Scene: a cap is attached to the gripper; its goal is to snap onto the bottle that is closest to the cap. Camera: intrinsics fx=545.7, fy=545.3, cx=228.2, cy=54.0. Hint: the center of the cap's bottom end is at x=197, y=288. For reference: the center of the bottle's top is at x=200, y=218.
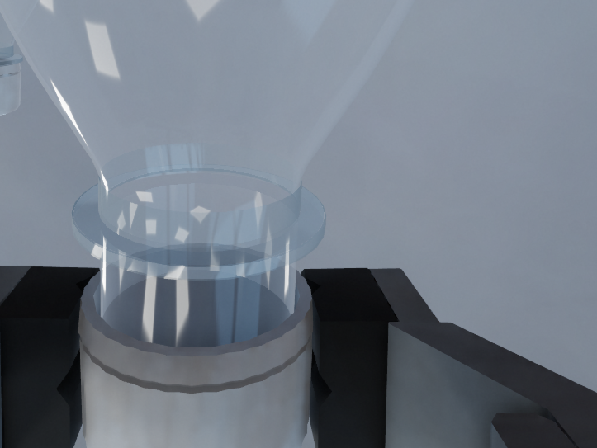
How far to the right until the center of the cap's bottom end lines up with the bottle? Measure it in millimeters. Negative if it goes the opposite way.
0.1
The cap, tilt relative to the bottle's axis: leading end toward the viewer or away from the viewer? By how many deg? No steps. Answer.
4 deg away
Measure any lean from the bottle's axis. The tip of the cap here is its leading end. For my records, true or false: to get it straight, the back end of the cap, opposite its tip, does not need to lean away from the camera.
False
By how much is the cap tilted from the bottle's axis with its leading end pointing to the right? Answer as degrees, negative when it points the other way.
-1
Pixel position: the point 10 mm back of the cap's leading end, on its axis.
x=197, y=359
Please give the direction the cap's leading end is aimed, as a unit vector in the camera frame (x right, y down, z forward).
[0.01, -1.00, -0.05]
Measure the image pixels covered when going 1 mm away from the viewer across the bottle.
3.2
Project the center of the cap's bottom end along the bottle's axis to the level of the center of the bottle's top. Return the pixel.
x=199, y=218
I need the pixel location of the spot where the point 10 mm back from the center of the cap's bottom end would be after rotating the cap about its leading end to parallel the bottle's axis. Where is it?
x=196, y=355
